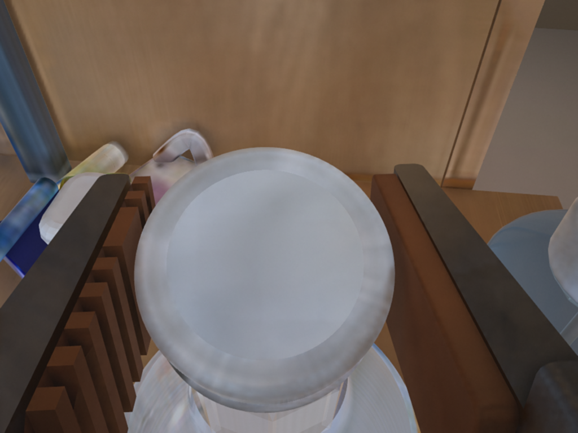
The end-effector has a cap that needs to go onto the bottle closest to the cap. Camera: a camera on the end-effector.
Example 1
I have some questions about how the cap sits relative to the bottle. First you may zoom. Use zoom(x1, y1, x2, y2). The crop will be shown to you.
zoom(100, 93, 440, 433)
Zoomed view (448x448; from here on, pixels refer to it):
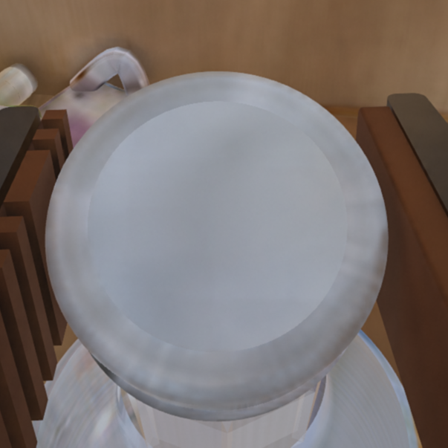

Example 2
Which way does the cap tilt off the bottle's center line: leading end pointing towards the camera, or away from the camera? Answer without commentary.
Away

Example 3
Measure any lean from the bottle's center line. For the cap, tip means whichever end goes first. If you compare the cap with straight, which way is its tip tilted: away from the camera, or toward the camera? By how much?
Away from the camera, 22 degrees

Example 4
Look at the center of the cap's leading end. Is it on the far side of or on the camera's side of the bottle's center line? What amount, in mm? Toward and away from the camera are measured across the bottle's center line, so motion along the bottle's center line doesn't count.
Far side, 2.8 mm

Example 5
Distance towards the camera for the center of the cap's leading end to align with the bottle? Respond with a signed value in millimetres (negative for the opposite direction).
2.8

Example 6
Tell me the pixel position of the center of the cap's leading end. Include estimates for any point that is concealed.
[218, 263]

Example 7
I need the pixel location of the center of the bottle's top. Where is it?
[222, 316]

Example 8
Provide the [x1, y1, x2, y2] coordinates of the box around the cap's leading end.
[70, 128, 364, 421]

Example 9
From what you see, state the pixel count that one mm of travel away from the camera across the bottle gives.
8.3

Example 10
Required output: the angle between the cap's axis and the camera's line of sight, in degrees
12 degrees

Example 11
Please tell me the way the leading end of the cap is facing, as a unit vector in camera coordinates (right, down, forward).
[-0.04, 0.35, 0.93]

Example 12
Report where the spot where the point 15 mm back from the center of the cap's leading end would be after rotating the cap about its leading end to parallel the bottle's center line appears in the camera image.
[217, 164]

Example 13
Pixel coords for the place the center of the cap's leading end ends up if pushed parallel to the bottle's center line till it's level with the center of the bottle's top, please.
[219, 294]

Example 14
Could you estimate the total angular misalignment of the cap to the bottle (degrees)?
22 degrees
